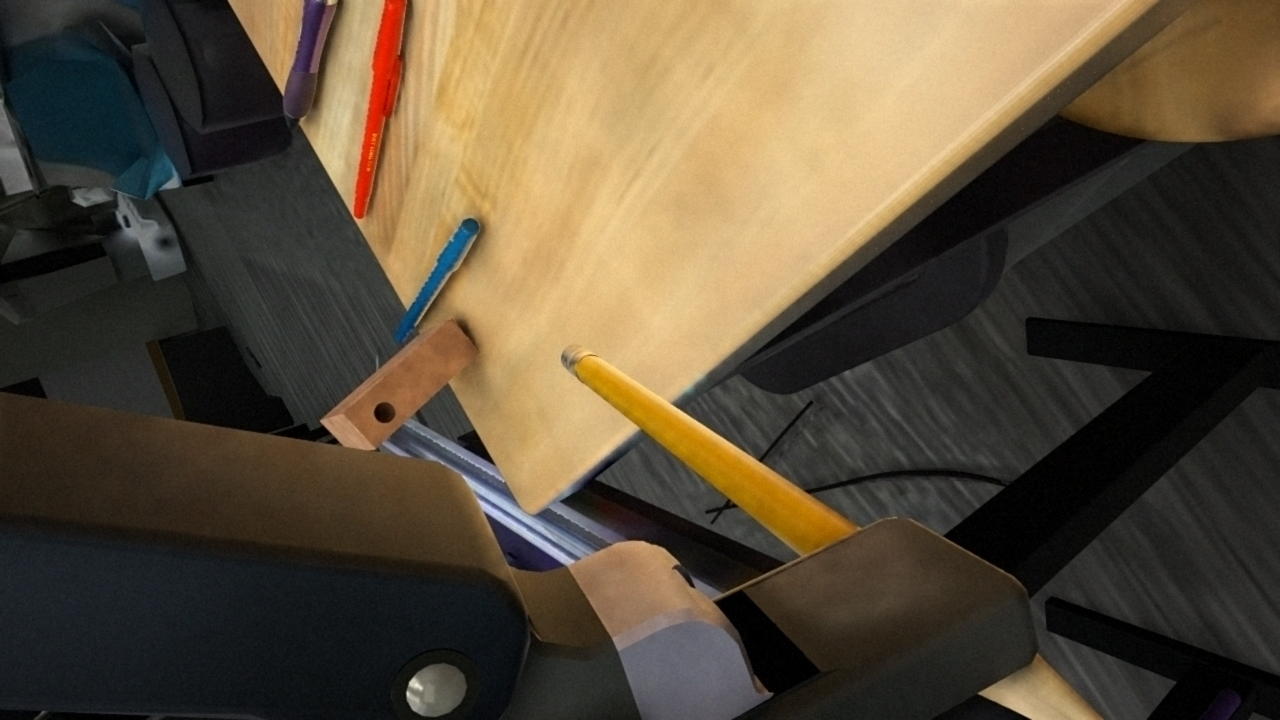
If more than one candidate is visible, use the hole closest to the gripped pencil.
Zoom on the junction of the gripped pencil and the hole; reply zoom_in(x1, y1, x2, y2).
zoom_in(280, 210, 650, 580)
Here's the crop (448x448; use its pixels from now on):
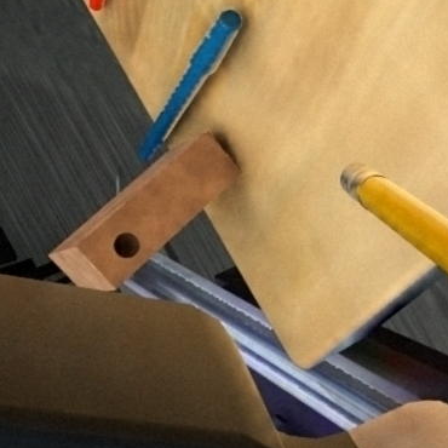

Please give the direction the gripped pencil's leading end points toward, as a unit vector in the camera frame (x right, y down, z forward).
[-0.33, -0.19, 0.93]

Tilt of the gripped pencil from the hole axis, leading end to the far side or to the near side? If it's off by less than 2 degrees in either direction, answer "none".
Far side

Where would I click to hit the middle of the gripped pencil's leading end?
(357, 179)

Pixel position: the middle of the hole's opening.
(126, 245)

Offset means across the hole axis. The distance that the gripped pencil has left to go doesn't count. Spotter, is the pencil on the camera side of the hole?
No

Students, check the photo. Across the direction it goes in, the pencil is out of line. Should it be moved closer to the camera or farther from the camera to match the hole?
Closer

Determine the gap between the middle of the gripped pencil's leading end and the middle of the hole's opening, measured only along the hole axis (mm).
181.3 mm

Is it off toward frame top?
Yes

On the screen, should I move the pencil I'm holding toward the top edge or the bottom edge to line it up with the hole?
bottom

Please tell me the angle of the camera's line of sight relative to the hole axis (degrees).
15 degrees

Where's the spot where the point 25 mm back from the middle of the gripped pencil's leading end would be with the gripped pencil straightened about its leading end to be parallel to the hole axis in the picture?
(413, 163)

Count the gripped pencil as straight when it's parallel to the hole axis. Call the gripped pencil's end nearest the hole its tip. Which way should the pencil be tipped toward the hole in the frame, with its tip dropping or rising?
dropping

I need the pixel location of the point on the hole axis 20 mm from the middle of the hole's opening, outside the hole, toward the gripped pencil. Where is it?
(142, 241)

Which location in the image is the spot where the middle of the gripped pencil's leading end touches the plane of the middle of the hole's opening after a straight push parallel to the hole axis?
(134, 240)
